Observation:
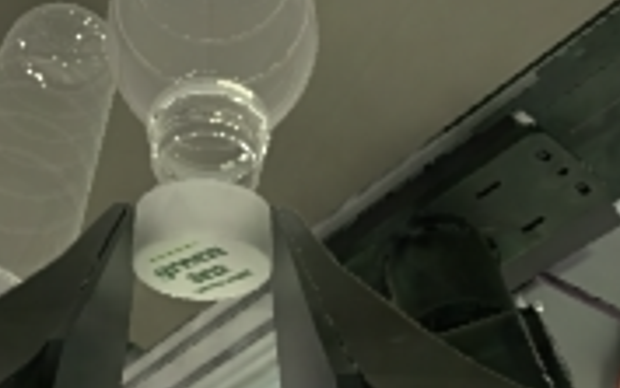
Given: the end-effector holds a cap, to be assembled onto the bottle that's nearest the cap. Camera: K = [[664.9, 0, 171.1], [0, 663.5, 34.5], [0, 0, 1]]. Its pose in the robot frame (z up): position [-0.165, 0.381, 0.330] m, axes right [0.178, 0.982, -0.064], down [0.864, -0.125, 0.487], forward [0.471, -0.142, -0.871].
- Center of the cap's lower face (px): (202, 217)
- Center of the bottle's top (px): (207, 172)
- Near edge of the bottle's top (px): (208, 130)
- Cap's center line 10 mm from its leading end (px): (202, 259)
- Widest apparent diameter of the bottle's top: 104 px
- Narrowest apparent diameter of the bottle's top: 79 px
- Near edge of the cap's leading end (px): (204, 178)
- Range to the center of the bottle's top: 16.1 cm
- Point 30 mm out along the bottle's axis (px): (204, 273)
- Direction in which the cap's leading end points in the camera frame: [0.05, -0.69, 0.72]
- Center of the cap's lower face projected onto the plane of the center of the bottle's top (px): (203, 179)
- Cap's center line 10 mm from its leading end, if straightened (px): (201, 252)
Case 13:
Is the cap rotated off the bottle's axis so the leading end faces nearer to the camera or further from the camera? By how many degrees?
15° nearer
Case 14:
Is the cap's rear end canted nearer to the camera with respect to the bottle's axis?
No
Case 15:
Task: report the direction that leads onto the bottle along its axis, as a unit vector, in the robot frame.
[0.00, 0.00, -1.00]
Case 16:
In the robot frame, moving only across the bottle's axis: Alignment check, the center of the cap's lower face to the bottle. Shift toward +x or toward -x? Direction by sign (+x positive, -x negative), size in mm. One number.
-2.1
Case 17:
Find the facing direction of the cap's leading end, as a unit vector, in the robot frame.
[-0.25, 0.03, -0.97]
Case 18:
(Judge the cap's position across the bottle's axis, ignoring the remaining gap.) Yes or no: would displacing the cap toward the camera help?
Yes
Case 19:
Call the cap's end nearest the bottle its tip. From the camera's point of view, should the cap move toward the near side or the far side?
Toward the near side.
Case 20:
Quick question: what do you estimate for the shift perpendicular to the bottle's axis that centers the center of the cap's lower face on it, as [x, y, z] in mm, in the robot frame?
[-2.1, 1.1, 0.0]
